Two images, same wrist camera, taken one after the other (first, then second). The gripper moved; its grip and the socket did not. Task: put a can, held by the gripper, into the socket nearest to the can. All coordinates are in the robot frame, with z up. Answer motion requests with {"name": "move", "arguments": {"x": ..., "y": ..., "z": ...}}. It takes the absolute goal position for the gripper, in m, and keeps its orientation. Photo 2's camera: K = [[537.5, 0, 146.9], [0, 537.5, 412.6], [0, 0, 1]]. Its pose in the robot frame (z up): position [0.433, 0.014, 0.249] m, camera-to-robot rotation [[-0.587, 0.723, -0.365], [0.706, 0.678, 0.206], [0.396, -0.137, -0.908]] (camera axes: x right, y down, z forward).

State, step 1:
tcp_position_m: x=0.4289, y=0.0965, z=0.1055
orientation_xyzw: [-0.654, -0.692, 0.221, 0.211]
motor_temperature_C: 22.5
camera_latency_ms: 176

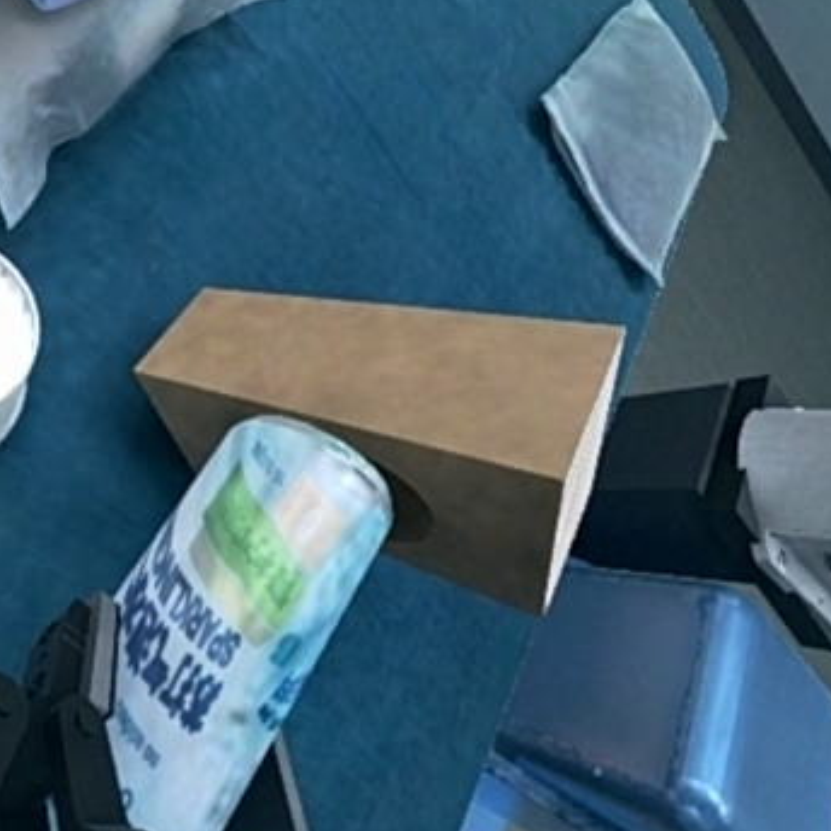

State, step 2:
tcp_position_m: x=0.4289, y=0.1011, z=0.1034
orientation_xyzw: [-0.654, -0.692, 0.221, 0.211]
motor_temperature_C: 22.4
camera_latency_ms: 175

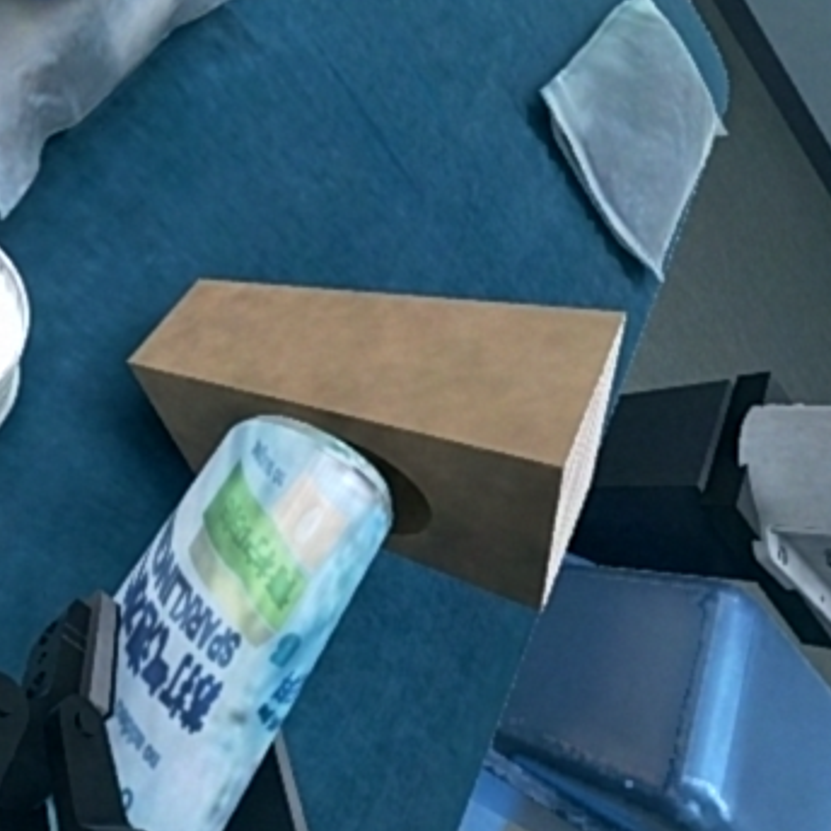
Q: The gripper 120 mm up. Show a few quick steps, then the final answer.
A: Now at x=0.4289, y=0.1011, z=0.1034
Move by x=0.0000, y=0.0000, z=0.1200
x: 0.4289 + 0.0000 = 0.4289
y: 0.1011 + 0.0000 = 0.1011
z: 0.1034 + 0.1200 = 0.2234
=> {"name": "move", "arguments": {"x": 0.4289, "y": 0.1011, "z": 0.2234}}
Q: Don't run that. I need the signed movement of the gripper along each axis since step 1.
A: x=0.0000, y=0.0046, z=-0.0021
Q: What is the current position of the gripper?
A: x=0.4289, y=0.1011, z=0.1034
